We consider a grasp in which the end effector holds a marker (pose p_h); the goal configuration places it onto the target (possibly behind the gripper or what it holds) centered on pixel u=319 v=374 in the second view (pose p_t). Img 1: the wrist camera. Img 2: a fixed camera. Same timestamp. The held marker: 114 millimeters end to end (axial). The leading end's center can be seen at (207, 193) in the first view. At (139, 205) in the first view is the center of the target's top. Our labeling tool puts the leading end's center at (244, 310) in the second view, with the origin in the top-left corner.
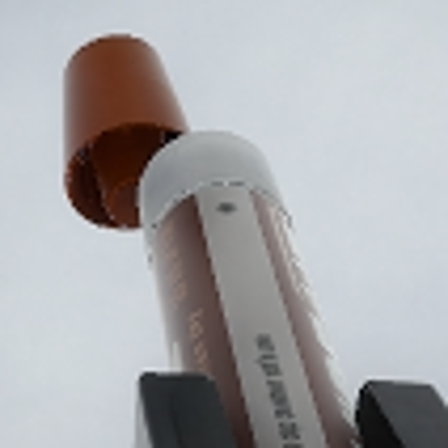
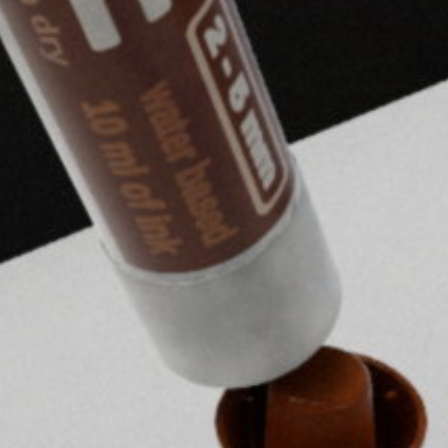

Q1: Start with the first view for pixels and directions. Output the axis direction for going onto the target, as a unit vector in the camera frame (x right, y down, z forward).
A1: [-0.07, -0.69, 0.72]
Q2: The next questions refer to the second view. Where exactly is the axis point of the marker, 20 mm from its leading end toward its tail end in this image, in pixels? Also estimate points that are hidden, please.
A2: (184, 172)
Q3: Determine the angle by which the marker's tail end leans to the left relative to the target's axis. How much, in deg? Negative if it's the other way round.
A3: 13
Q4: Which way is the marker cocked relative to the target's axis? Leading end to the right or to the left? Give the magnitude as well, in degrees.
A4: Right, 13°
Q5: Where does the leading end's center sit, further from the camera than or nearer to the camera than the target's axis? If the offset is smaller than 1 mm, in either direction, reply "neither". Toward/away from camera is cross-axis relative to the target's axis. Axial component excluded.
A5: Further
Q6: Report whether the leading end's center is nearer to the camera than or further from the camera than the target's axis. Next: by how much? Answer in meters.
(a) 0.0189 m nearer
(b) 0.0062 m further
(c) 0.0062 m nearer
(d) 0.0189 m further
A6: b
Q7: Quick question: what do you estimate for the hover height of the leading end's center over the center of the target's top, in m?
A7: 0.0024 m
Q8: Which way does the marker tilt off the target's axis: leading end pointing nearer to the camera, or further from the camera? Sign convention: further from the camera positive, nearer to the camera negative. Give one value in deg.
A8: 10
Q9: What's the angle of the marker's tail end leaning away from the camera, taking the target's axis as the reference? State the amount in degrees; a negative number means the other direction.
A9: -10
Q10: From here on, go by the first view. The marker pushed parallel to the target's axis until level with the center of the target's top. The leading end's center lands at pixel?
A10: (204, 181)
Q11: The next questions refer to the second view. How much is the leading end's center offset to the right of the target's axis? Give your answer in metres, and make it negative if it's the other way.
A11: -0.0065
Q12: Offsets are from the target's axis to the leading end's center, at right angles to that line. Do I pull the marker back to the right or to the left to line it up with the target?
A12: right
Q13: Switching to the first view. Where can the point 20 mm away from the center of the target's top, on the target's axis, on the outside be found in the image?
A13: (161, 310)
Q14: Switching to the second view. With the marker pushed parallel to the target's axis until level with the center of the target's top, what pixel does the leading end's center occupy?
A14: (244, 329)
